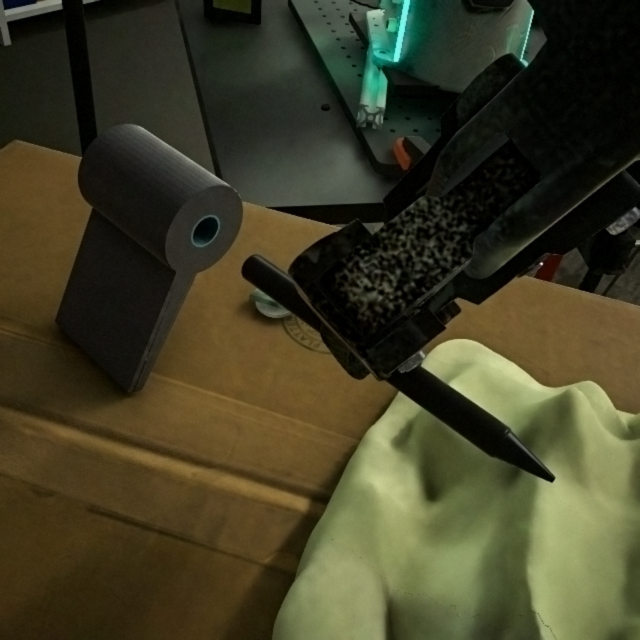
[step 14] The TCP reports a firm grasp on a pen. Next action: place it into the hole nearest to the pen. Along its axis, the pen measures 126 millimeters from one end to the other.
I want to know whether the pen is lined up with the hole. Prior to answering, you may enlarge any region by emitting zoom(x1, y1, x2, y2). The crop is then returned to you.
zoom(110, 140, 300, 330)
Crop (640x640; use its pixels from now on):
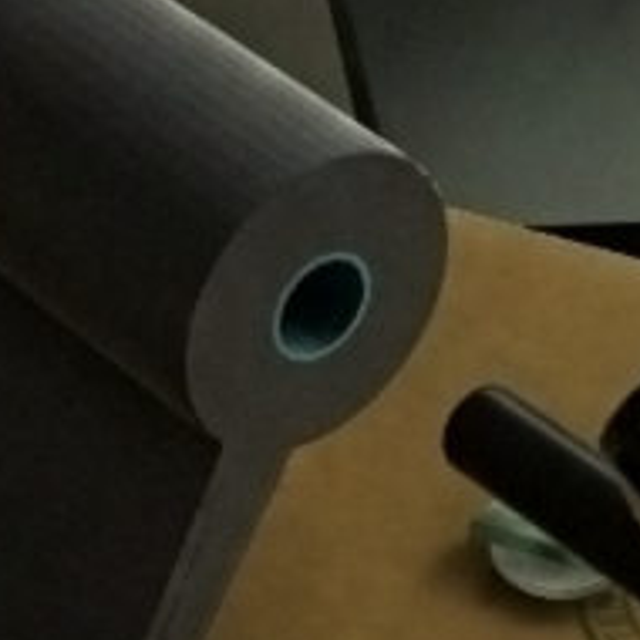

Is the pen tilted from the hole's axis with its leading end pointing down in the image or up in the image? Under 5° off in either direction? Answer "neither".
neither

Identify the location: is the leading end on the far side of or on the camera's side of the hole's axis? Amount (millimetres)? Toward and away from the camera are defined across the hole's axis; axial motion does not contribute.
Camera's side, 4.4 mm

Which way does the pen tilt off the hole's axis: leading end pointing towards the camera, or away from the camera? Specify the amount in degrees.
Away, 1°

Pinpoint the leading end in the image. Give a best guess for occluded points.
(470, 420)

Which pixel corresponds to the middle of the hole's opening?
(322, 307)

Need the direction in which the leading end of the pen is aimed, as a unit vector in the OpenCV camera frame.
[-0.73, -0.52, 0.44]

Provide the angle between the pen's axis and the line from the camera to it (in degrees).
56°

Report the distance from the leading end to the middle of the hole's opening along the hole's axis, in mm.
28.6 mm

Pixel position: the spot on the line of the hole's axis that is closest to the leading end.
(491, 429)

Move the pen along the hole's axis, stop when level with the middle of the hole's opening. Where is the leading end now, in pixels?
(299, 296)
